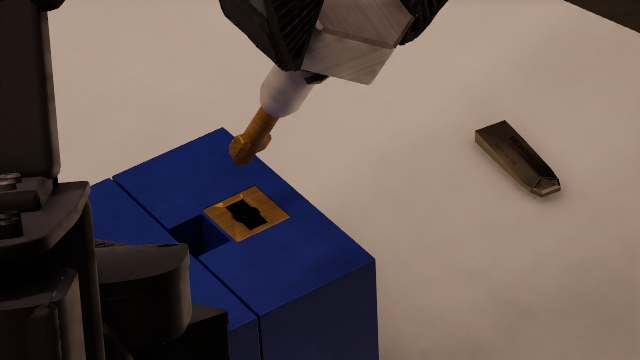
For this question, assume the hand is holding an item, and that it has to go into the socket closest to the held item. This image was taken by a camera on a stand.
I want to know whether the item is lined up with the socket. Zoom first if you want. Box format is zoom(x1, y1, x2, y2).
zoom(110, 40, 330, 260)
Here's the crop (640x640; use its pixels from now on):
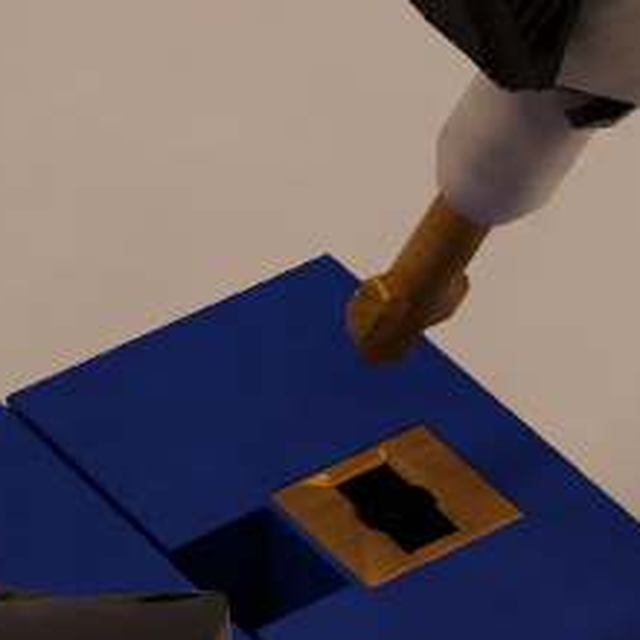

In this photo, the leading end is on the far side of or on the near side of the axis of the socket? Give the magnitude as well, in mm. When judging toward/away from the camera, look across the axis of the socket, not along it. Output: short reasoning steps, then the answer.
Leading end at [371, 354], socket at [396, 504]
Gap along the axis ≈ 14.1 mm
Pushed straight in, it lands at [380, 470]
Its miss has a component of 34.8 px to the far side
Scale that way ≈ 6.52 px/mm
Offset = 34.8 / 6.52 = 5.3 mm
Answer: far side, 5.3 mm

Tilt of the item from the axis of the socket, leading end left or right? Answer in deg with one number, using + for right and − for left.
-26

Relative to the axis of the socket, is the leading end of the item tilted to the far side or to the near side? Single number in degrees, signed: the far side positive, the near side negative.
12
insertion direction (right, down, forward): [0.04, 0.79, 0.62]
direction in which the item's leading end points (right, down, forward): [-0.42, 0.61, 0.68]
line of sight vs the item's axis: 47 deg
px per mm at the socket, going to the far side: 6.6
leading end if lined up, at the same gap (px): [387, 388]
